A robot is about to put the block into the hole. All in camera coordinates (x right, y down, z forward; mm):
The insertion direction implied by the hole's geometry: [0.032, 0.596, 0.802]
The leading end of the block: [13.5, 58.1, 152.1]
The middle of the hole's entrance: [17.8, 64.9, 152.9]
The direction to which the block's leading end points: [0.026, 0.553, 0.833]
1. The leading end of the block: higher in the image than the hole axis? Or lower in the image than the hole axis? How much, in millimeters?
Higher, 5.0 mm
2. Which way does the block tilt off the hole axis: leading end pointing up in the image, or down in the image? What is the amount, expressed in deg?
Up, 3°
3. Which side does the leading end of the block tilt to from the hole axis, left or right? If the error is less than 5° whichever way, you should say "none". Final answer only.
none
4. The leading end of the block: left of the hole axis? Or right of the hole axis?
Left
